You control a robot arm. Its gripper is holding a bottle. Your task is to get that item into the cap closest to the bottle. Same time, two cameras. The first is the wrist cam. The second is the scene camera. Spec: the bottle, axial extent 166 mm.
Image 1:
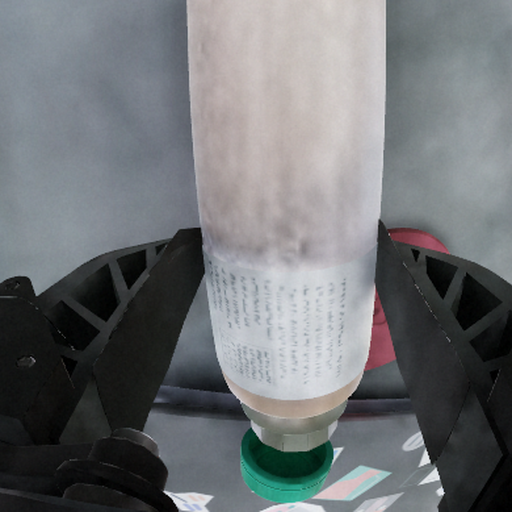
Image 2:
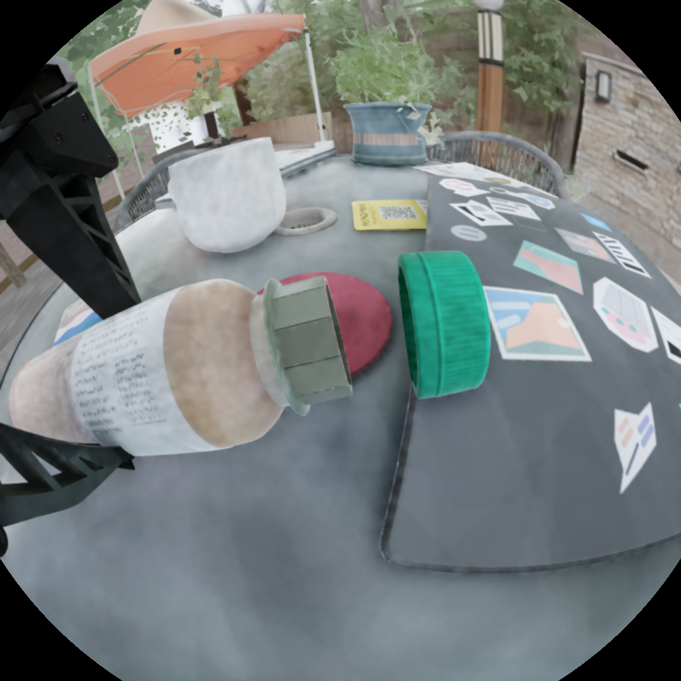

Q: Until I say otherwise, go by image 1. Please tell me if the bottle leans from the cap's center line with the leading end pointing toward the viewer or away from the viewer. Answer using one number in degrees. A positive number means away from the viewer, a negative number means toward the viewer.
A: 5
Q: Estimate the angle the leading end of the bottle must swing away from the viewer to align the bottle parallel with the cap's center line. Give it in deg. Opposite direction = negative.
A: -5
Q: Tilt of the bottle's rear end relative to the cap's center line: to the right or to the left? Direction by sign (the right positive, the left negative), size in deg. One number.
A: -8
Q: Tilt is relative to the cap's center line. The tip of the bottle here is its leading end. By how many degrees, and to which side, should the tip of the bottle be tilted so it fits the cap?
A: 8° to the left
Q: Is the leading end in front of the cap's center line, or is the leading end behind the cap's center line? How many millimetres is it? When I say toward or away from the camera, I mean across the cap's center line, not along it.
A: 0.2 mm in front
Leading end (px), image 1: (294,419)
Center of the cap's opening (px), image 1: (287,448)
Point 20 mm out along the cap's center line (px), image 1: (293,418)
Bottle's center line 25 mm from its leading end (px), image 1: (293,376)
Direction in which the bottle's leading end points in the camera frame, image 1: [0.01, 0.95, 0.31]
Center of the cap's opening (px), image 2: (408,327)
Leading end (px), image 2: (339,334)
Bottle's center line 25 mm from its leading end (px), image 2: (258,354)
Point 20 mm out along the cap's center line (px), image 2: (338,336)
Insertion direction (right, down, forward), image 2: [0.98, -0.13, -0.17]
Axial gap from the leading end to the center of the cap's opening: 19.7 mm
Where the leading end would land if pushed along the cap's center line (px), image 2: (407,325)
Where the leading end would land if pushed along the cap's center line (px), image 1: (288,448)
